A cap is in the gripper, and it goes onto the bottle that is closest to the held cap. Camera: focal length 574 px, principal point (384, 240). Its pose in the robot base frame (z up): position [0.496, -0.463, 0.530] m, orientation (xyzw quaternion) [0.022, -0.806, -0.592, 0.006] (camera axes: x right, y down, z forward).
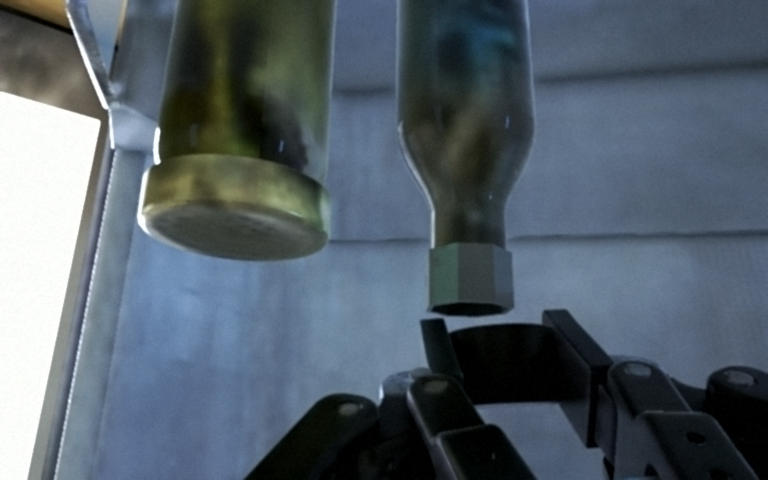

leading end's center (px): (498, 332)
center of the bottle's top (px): (468, 310)
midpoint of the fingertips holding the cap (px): (491, 346)
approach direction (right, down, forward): [0.02, -0.95, 0.30]
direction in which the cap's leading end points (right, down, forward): [-0.04, -0.95, 0.32]
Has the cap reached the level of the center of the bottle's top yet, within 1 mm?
no
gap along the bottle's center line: 6.5 mm
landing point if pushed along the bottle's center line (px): (497, 309)
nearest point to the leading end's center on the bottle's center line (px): (469, 332)
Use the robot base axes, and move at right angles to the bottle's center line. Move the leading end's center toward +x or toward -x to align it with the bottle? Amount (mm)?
+x, 7.8 mm
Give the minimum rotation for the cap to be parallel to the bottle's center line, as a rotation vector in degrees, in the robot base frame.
[-1, 3, 0]
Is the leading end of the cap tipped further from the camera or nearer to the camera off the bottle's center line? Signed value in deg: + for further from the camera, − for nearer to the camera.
0
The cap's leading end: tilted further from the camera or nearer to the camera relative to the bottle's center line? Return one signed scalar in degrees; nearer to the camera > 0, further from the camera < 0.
0
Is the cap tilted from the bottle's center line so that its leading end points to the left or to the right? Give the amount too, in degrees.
left, 3°
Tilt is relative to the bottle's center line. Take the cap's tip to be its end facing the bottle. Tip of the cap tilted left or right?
Left
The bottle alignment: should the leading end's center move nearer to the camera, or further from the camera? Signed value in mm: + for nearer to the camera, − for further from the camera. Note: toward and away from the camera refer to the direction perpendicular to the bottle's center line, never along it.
-0.1
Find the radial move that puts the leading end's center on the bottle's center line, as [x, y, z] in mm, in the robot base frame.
[7.8, 1.8, 0.0]
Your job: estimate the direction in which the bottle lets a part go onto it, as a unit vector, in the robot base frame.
[0.00, 0.00, -1.00]
